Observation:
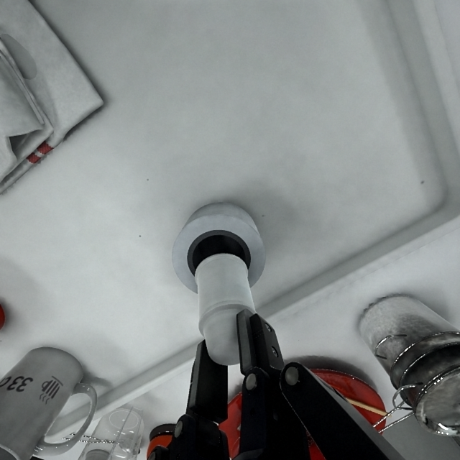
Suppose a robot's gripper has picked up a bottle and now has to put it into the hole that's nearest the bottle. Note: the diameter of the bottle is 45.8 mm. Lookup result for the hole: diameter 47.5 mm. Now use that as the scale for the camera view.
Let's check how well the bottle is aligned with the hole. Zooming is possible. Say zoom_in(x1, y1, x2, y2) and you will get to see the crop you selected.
zoom_in(120, 180, 320, 380)
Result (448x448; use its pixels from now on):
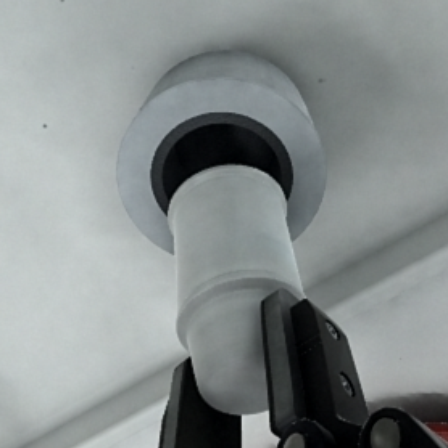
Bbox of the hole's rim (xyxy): [161, 123, 281, 230]
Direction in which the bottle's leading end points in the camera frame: [-0.13, -0.49, 0.86]
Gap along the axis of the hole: 7.9 mm
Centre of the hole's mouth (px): (221, 179)
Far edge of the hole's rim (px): (219, 230)
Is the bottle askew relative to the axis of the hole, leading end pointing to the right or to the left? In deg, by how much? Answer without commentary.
Left, 7 degrees
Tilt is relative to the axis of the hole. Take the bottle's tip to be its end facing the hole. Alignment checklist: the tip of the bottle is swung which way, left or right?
left
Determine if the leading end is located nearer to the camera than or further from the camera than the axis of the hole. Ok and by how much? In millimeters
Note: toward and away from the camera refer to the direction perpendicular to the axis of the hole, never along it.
Further, 10.1 mm
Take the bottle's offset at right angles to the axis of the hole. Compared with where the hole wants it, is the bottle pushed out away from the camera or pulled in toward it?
Pushed out
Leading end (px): (227, 212)
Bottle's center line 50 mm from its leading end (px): (244, 325)
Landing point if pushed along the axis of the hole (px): (228, 201)
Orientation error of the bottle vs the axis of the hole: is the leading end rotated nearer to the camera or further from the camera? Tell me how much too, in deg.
Nearer, 10 degrees
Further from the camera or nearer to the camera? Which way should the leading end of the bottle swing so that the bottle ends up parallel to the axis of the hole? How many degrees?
Further, 10 degrees
